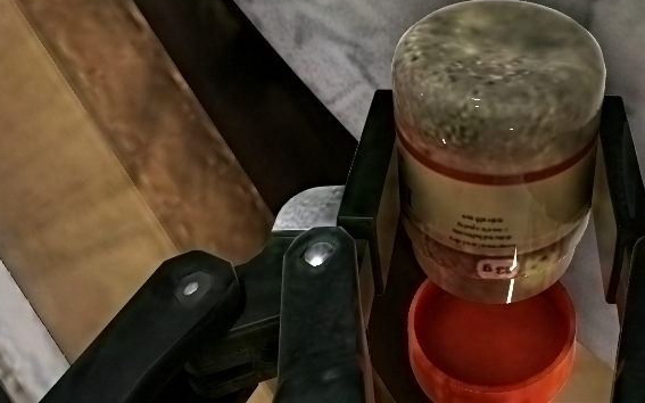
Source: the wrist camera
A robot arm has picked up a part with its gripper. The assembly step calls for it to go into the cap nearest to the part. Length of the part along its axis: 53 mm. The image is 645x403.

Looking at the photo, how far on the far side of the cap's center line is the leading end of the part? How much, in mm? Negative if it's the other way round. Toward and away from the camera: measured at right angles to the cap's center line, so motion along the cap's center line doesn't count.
-2.3
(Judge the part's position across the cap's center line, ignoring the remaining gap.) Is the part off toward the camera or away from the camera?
toward the camera
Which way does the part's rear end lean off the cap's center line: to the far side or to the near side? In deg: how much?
Near side, 7°
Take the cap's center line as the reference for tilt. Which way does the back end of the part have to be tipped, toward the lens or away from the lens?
Away from the lens
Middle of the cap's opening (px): [492, 312]
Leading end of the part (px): [493, 229]
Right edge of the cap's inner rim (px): [570, 313]
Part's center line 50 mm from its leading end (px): [499, 52]
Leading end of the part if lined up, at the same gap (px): [492, 222]
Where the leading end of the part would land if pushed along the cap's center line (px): [493, 320]
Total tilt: 7°
